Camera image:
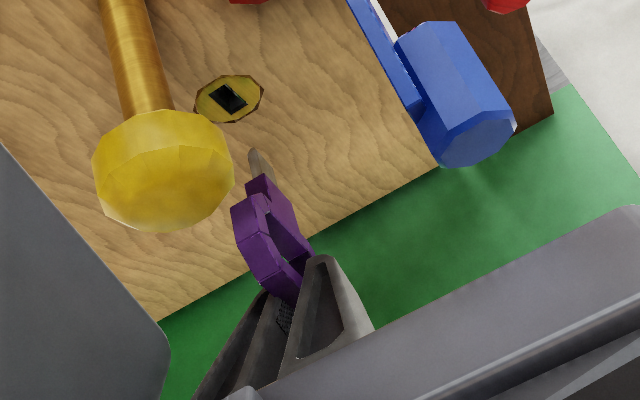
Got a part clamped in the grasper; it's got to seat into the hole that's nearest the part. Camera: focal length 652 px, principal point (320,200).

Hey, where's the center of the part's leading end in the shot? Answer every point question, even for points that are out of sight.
(258,156)

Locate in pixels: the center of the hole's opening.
(228,100)

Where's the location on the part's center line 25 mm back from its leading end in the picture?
(275,220)

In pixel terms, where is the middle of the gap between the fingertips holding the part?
(305,282)

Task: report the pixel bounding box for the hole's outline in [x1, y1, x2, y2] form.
[210, 85, 245, 112]

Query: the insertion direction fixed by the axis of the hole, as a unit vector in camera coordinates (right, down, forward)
[-0.33, -0.81, 0.49]

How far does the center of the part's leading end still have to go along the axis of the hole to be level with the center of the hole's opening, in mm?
17.1 mm

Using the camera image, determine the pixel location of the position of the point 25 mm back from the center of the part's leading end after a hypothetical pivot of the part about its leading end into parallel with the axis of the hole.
(286,232)

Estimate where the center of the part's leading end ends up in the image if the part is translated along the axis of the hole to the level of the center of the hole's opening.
(241,109)

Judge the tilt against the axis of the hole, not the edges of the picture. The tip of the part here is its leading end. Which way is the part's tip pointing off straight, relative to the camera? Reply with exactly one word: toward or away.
away

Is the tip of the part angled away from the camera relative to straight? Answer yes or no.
yes

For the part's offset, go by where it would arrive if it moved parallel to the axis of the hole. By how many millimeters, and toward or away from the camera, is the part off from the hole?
5.8 mm away from the camera.

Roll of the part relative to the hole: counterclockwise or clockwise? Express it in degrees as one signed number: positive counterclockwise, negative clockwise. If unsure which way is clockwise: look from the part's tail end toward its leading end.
0
